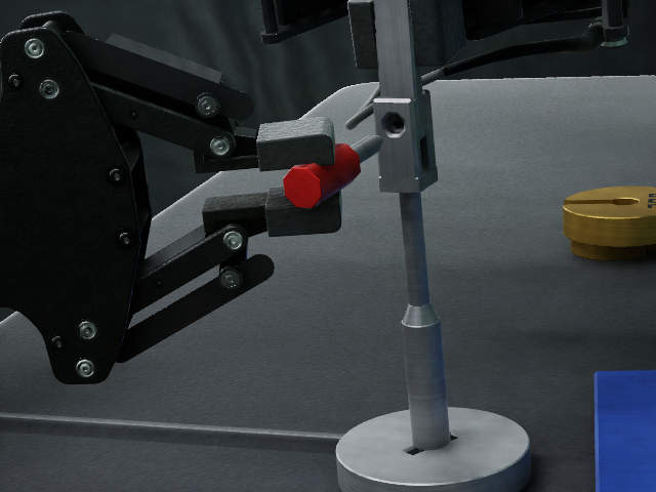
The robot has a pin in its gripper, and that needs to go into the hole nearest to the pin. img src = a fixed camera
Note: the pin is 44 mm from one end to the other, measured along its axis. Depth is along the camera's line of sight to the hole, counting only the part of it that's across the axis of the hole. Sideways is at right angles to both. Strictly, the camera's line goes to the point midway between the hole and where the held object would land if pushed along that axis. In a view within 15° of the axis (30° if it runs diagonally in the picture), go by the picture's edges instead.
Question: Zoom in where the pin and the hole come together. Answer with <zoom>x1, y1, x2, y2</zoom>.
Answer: <zoom>310, 90, 460, 240</zoom>
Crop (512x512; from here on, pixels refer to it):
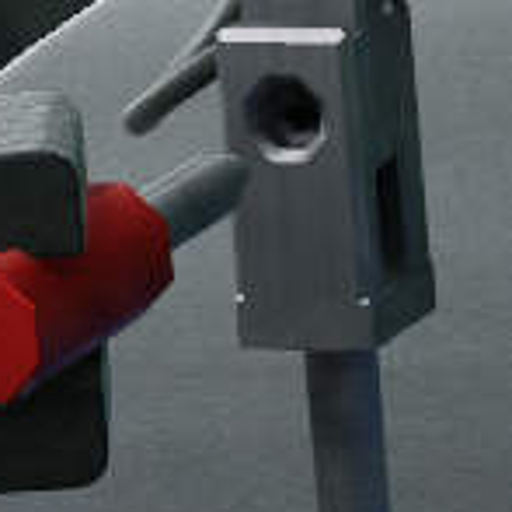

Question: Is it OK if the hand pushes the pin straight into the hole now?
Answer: No. Shift the pin 1.7 mm up in the image and 2.7 mm away from the camera. Then slide it straight in.
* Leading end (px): [235, 172]
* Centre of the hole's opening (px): [285, 117]
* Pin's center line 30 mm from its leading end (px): [61, 280]
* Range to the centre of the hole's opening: 42.6 cm
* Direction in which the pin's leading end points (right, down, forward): [0.44, -0.31, 0.84]
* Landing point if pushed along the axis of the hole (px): [322, 121]
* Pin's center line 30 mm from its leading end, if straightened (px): [53, 277]
